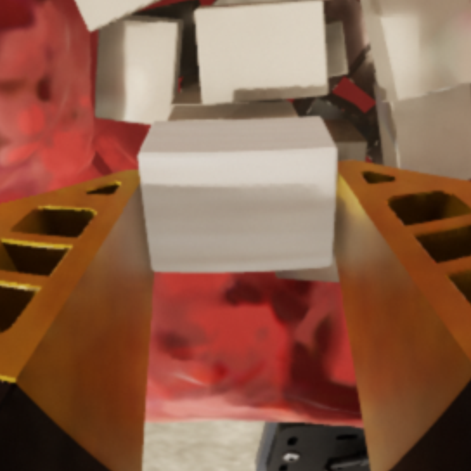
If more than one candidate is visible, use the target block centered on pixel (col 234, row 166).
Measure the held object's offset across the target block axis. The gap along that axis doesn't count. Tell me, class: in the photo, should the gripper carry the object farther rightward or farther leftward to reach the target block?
It should carry it farther leftward.
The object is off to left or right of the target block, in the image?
Right
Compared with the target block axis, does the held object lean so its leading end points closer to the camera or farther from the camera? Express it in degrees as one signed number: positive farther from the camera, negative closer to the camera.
-4.2
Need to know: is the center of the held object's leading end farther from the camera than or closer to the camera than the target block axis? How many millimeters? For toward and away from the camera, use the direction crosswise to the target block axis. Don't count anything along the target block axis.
8 mm closer
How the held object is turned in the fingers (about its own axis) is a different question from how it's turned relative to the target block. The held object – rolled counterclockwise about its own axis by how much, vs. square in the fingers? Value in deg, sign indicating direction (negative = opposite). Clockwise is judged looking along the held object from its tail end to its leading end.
-1.2
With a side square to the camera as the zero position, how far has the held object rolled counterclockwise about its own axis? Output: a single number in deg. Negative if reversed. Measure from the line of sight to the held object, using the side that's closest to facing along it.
0.6
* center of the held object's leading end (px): [238, 176]
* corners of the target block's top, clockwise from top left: [164, 120], [300, 114], [301, 207], [172, 212]
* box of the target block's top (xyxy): [164, 114, 301, 212]
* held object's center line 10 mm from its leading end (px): [239, 198]
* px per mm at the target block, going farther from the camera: 3.4
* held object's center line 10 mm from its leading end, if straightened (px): [240, 195]
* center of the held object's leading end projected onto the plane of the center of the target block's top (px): [237, 140]
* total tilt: 4.3 degrees
